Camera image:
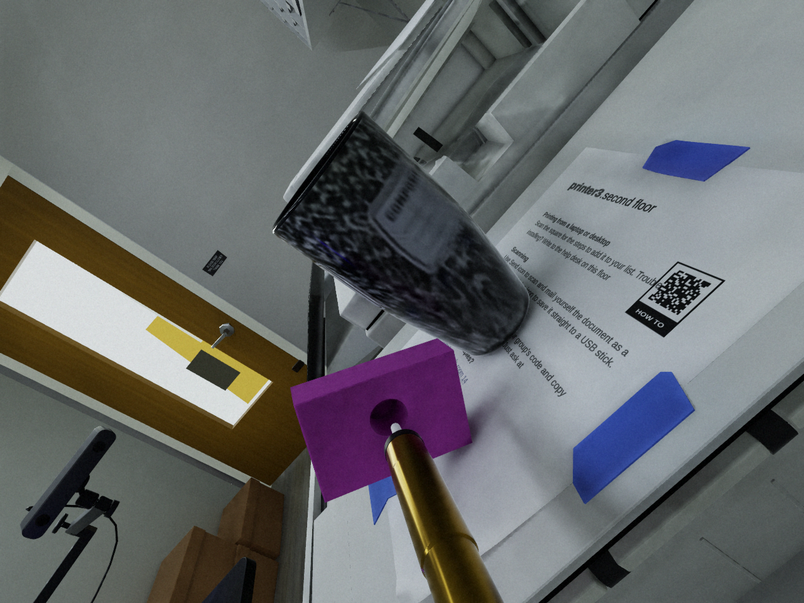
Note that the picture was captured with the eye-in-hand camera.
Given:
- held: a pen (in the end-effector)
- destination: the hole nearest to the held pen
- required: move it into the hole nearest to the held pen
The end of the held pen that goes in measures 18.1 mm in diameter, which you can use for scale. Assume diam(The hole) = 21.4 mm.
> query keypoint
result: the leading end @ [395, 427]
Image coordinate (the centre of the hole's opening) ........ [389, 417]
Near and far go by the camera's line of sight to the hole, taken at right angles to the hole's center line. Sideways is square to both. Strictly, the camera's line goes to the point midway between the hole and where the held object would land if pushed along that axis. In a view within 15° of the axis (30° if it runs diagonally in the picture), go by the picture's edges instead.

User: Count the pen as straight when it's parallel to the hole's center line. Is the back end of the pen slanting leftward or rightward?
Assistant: It slants leftward.

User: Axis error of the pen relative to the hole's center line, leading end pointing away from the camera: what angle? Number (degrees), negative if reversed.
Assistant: 4

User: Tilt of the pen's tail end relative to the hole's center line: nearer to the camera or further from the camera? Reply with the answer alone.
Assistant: Nearer
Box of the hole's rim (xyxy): [369, 398, 407, 435]
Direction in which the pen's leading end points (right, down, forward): [-0.21, -0.19, 0.96]
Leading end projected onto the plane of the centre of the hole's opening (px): [389, 417]
